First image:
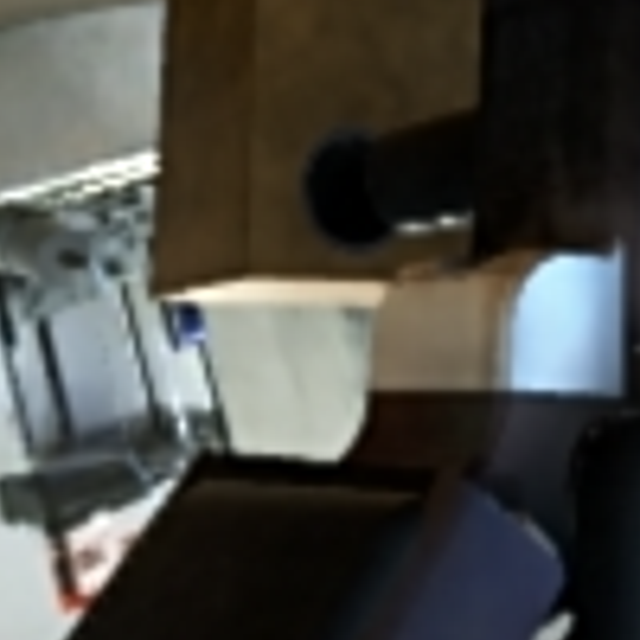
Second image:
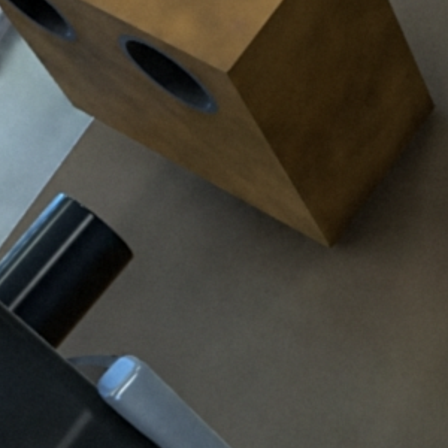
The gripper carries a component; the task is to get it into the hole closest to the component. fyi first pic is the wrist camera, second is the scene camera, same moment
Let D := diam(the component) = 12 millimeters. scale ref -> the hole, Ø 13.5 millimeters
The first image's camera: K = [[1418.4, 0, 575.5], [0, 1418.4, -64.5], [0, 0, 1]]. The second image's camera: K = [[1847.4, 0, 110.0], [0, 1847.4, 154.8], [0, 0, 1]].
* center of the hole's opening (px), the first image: [357, 189]
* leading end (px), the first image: [409, 178]
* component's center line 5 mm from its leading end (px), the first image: [438, 172]
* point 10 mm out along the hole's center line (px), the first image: [403, 177]
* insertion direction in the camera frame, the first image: [-0.65, 0.27, 0.71]
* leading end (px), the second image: [97, 224]
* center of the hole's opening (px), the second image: [167, 74]
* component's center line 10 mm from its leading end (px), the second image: [44, 287]
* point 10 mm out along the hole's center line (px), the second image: [120, 135]
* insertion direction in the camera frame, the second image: [0.60, -0.78, 0.20]
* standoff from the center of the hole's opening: 22.0 mm
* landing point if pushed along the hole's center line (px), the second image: [203, 86]
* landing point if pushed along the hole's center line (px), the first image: [305, 207]
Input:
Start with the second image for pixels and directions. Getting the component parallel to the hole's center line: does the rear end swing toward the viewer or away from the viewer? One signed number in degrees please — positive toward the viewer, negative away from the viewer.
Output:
1.3
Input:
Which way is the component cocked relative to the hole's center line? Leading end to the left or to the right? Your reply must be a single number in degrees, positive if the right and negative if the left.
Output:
3.0
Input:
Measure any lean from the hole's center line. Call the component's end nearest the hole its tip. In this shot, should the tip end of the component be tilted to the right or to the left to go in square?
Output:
It should be tilted to the left.
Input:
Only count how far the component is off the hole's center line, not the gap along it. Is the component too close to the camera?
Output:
Yes.
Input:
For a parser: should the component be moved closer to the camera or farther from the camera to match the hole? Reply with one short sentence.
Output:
It should be moved farther from the camera.
